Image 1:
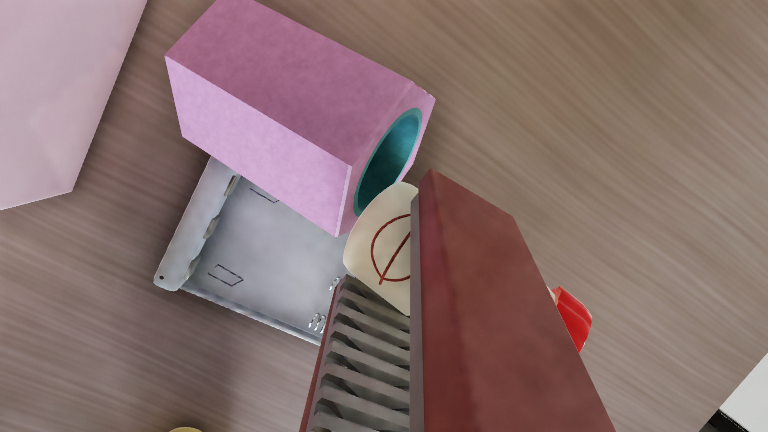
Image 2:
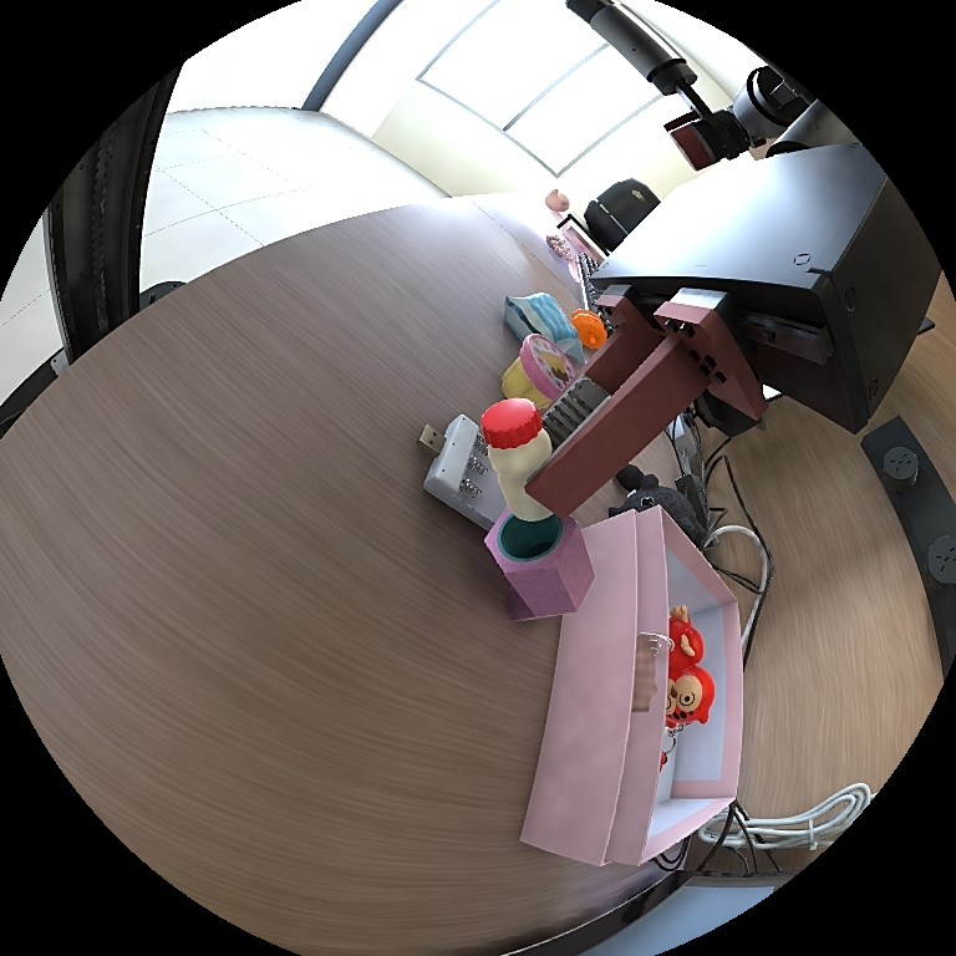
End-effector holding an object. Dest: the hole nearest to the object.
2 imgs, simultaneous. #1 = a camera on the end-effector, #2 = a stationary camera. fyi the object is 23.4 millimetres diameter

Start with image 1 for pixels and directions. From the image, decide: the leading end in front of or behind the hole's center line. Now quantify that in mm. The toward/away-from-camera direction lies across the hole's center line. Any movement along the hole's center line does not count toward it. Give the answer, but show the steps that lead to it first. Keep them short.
Image 1: leading end at (372, 222), hole at (389, 164)
Image 2: leading end at (536, 501), hole at (529, 532)
Let g be the gap along the axis, d the offset away from image 1's camera, and s the offset downward in image 1
s ≈ 12.8 mm
In image 1 it looks 3.1 mm out along the axis: 0.96 g + 0.28 d - 0.02 s = 3.1
In image 2 it looks 8.6 mm across the axis (right is positive): -0.8 d + 0.6 s = 8.6
Solving: g = 3.8 mm, d = -1.2 mm
Final answer: In front, 1.2 mm
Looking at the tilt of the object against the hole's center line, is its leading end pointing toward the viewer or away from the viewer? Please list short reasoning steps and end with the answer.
Leading end at (372, 222)
10 mm back along its center line: (409, 248)
If it were straight, that would be at (411, 246)
The difference has a component of 0.5 px toward the viewer
At about 0.69 px/mm, that's 0.5 / 0.69 = 0.7 mm
Its back end leans asin(0.7 / 10) = 4° that way, so its leading end points away from the viewer
Final answer: Away
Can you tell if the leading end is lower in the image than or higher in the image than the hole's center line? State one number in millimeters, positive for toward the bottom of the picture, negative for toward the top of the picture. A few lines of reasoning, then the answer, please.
Leading end at (372, 222), hole at (389, 164)
Gap along the axis ≈ 3.9 mm
Pushed straight in, it lands at (358, 213)
Its miss has a component of 57.7 px toward the bottom of the picture
Scale that way ≈ 4.49 px/mm
Offset = 57.7 / 4.49 = 12.9 mm
Final answer: 12.9
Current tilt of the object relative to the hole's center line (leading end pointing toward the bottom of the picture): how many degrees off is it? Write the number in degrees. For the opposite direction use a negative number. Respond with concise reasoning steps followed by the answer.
Leading end at (372, 222)
10 mm back along its center line: (409, 248)
If it were straight, that would be at (411, 246)
The difference has a component of 1.9 px toward the bottom of the picture
At about 4.68 px/mm, that's 1.9 / 4.68 = 0.4 mm
Its back end leans asin(0.4 / 10) = 2° that way, so its leading end points toward the top of the picture
Final answer: -2
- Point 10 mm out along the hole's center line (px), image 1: (427, 187)
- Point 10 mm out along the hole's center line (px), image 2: (521, 517)
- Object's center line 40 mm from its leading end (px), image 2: (511, 424)
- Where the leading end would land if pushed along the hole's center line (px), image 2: (539, 506)
